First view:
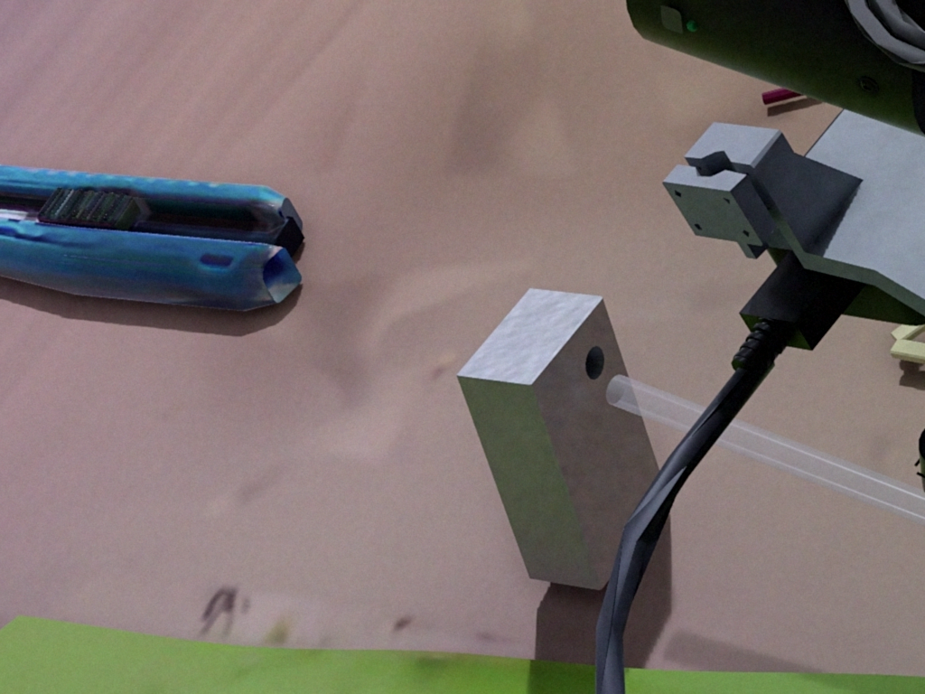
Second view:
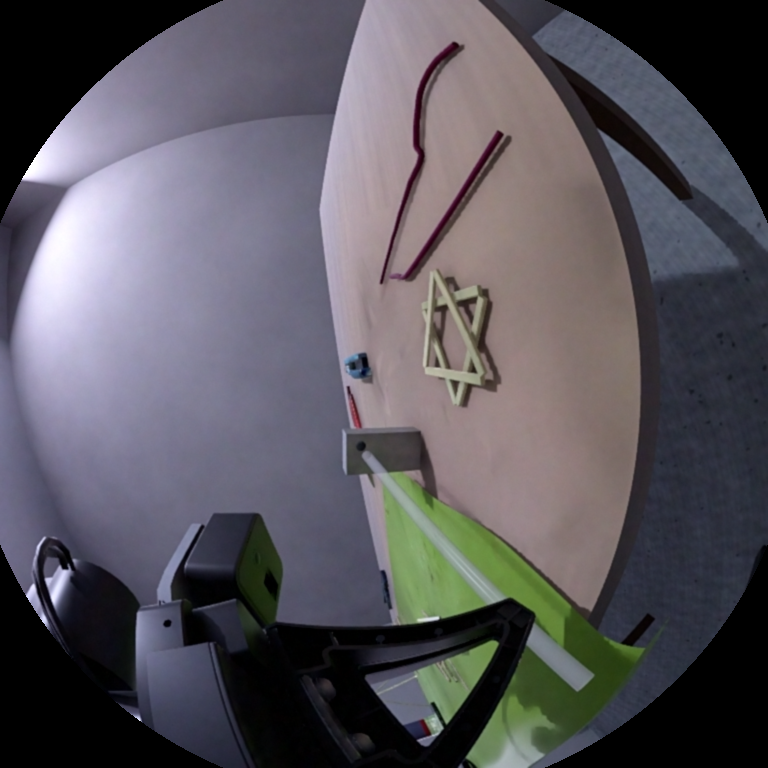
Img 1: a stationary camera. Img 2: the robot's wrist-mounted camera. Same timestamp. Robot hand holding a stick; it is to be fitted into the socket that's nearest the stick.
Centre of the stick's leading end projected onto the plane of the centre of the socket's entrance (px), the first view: [587, 385]

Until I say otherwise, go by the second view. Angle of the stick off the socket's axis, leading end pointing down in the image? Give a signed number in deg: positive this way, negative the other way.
-9
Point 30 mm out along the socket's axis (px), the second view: [369, 457]
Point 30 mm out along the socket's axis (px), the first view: [702, 376]
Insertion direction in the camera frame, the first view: [-0.81, -0.10, 0.58]

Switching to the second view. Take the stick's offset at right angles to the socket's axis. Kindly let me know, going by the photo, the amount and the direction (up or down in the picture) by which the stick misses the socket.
Down, 5.3 mm

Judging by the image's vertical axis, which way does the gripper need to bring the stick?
Up

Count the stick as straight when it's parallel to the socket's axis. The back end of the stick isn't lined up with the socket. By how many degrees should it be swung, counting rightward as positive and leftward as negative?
-7°
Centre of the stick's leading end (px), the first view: [615, 389]
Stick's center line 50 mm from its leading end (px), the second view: [393, 487]
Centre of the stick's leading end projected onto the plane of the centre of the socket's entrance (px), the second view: [364, 452]
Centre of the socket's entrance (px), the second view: [361, 446]
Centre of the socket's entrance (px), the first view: [594, 362]
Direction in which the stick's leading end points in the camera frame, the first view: [-0.75, -0.29, 0.59]
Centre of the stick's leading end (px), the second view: [366, 455]
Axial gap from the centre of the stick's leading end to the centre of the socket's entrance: 8.1 mm
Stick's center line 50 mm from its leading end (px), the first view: [786, 455]

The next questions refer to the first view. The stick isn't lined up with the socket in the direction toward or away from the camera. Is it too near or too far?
Too near

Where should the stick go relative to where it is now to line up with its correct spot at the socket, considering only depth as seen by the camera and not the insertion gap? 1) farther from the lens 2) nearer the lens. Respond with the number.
1

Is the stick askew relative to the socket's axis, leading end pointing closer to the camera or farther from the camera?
Farther

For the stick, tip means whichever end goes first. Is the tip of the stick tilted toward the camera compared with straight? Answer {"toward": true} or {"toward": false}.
{"toward": false}
